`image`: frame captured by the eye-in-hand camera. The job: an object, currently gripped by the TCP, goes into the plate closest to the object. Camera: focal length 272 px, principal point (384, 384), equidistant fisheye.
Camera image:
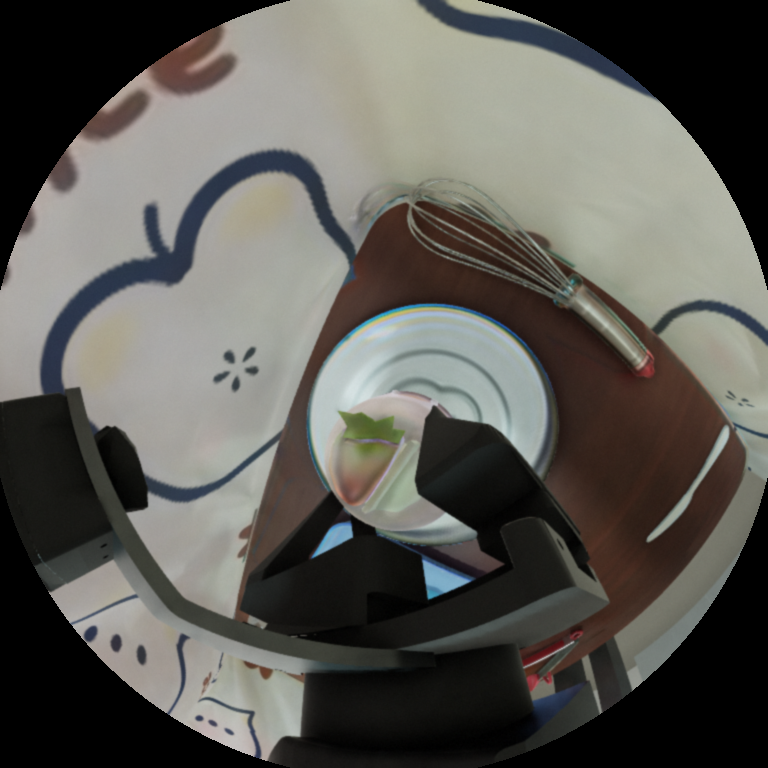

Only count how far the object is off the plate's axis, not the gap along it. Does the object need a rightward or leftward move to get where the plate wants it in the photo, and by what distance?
Rightward, 13.5 mm
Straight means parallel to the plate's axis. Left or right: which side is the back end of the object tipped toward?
Left
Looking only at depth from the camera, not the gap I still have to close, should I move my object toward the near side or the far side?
Toward the far side.
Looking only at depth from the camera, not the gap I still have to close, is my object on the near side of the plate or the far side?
It's on the near side.
